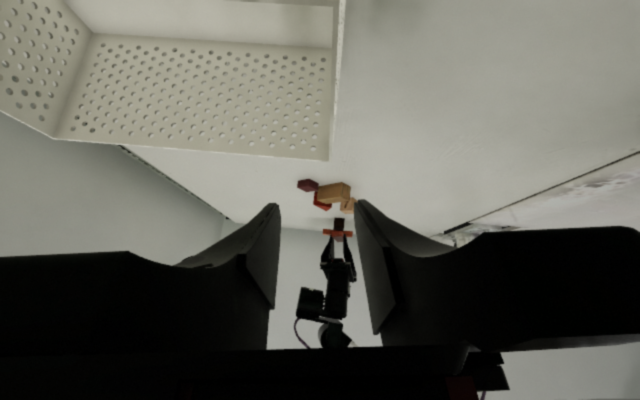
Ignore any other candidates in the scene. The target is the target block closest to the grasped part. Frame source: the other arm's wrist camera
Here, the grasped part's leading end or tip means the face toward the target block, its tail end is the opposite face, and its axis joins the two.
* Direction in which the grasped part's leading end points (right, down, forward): [0.01, -0.95, 0.32]
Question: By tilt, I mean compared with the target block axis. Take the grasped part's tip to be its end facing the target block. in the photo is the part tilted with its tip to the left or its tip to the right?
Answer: left
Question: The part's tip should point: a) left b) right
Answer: b
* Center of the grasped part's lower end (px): (339, 234)
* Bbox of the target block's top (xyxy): [333, 227, 344, 230]
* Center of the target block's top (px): (338, 228)
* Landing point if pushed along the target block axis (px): (339, 229)
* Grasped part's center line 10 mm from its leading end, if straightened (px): (339, 237)
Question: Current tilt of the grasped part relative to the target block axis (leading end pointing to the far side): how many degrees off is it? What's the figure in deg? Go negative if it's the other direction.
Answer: 2
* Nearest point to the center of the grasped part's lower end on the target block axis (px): (338, 234)
